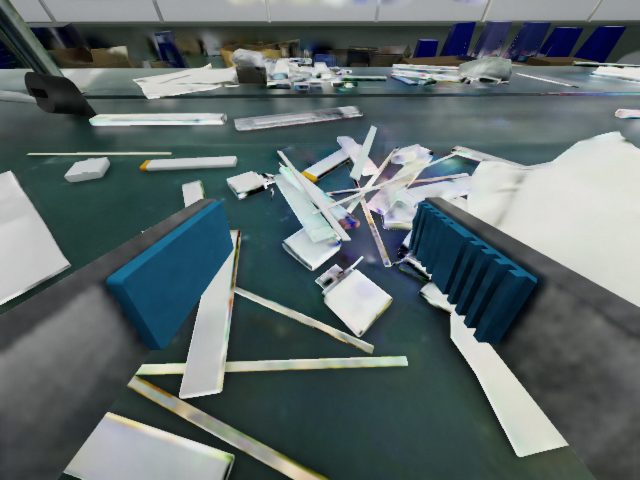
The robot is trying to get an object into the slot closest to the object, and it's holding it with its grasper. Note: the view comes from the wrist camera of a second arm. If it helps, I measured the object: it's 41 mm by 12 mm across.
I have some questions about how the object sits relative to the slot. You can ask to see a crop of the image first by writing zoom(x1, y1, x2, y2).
zoom(0, 50, 110, 160)
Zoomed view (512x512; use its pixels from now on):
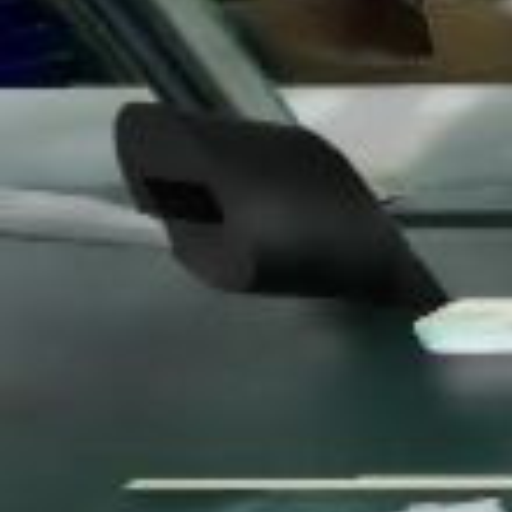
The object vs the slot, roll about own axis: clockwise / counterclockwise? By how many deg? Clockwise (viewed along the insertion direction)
8° clockwise
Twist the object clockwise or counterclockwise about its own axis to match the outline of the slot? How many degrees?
8° counterclockwise
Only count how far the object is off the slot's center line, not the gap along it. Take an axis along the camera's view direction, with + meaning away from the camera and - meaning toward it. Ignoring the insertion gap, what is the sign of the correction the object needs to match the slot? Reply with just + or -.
+
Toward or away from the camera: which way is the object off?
Toward the camera
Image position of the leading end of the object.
x=130, y=225
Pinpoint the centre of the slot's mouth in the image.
x=184, y=201
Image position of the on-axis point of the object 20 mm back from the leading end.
x=57, y=217
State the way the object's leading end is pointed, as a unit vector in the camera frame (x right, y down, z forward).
[0.26, -0.44, 0.86]
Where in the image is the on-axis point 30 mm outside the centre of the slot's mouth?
x=81, y=190
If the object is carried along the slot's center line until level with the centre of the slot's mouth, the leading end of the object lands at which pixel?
x=220, y=232
